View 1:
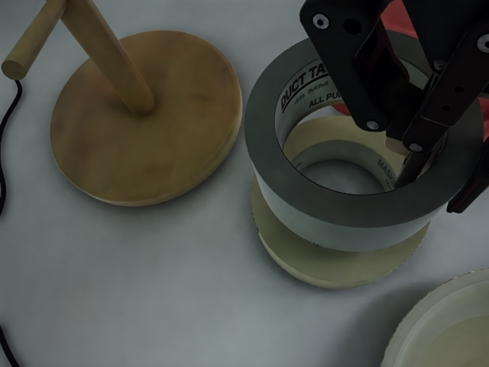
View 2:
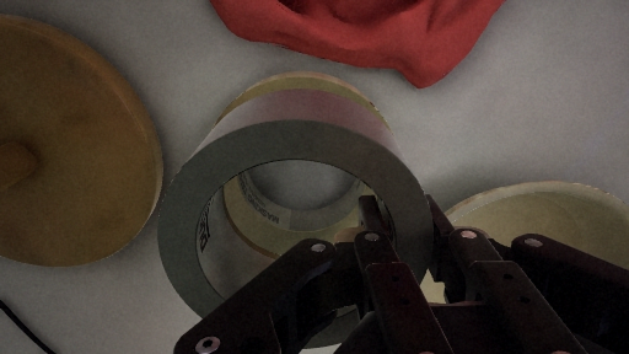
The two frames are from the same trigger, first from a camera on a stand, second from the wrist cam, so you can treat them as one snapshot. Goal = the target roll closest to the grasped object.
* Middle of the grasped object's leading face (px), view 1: (348, 160)
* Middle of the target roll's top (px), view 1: (338, 191)
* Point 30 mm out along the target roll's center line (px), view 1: (341, 173)
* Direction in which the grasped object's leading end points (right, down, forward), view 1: [0.15, 0.37, 0.92]
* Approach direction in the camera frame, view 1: [0.16, 0.37, 0.91]
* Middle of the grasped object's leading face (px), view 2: (301, 194)
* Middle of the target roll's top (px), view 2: (302, 176)
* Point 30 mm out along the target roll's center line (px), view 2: (299, 201)
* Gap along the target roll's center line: 35 mm
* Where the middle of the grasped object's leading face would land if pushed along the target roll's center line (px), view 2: (303, 166)
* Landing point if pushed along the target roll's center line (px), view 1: (343, 183)

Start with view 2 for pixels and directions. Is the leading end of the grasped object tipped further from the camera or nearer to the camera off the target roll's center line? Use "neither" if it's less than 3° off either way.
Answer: neither

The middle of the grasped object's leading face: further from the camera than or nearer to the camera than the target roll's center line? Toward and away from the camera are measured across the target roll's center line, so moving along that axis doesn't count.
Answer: Nearer

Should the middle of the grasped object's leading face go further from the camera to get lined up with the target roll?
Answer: Yes
